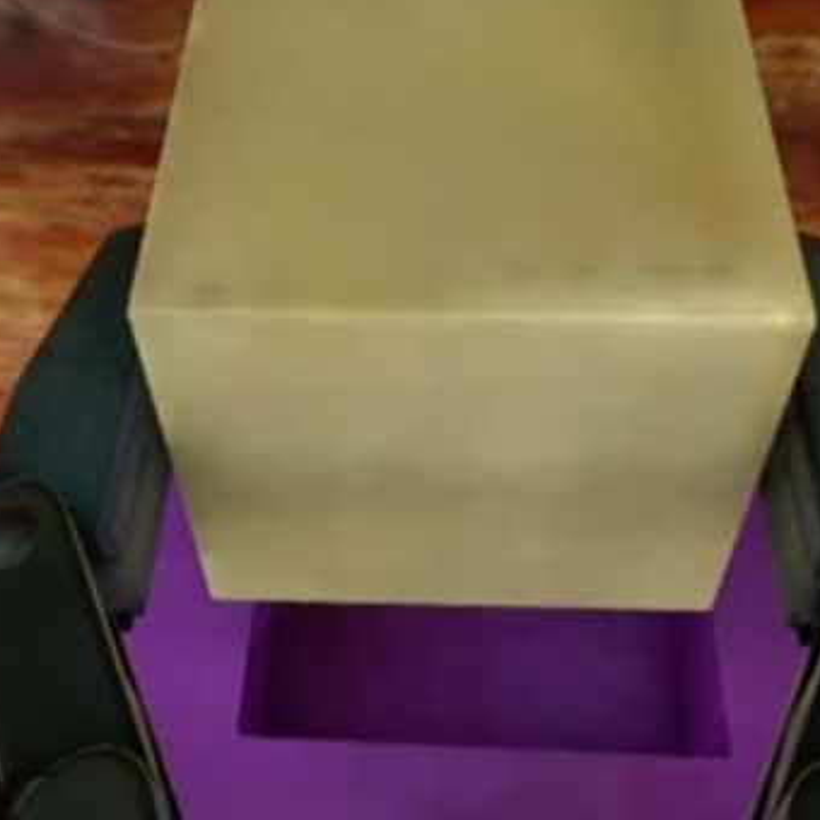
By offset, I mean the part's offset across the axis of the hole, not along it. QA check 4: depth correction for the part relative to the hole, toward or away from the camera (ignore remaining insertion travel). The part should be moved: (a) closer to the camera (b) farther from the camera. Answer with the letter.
a
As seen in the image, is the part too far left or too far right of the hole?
Too far left
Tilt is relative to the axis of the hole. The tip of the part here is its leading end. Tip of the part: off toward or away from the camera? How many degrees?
Away, 3°
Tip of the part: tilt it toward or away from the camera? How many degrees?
Toward, 3°
